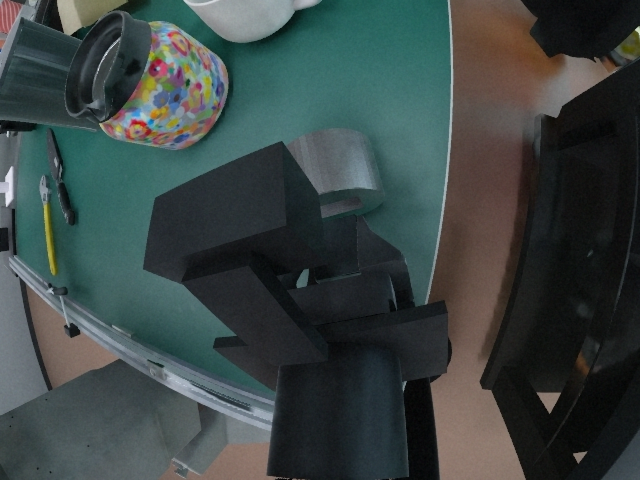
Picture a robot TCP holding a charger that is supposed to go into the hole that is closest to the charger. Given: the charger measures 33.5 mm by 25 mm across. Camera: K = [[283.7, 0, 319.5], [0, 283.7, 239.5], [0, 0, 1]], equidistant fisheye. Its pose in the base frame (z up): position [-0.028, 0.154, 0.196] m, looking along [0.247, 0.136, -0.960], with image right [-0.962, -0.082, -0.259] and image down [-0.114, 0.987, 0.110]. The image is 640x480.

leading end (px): (337, 225)
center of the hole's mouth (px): (336, 208)
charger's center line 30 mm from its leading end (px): (342, 266)
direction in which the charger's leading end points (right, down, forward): [-0.11, -0.92, 0.38]
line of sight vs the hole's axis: 73 degrees
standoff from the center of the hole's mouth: 8 mm
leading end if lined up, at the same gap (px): (338, 219)
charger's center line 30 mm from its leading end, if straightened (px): (345, 267)
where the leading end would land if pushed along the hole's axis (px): (334, 215)

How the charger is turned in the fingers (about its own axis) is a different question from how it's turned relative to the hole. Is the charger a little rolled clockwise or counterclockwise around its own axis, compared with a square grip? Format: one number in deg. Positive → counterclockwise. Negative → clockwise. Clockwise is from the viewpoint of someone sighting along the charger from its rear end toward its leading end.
0

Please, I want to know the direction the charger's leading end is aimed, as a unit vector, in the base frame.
[0.30, -0.85, -0.43]

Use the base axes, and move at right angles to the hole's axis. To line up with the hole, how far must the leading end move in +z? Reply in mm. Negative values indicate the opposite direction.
13

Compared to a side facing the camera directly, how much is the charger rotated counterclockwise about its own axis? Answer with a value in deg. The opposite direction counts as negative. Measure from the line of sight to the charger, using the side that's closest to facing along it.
13

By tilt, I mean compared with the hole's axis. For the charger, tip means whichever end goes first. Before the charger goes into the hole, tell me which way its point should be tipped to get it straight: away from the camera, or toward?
Toward

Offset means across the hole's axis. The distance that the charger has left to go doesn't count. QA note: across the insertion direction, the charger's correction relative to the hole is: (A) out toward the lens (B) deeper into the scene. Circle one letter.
A

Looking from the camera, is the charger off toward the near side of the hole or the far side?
Far side

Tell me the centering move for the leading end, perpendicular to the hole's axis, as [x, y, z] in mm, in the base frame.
[-3.4, -5.0, 13.1]

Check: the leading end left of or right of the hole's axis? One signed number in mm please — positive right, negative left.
-2

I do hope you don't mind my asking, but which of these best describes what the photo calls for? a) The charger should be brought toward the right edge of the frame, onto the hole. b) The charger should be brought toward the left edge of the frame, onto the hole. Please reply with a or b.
a
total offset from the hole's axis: 14 mm
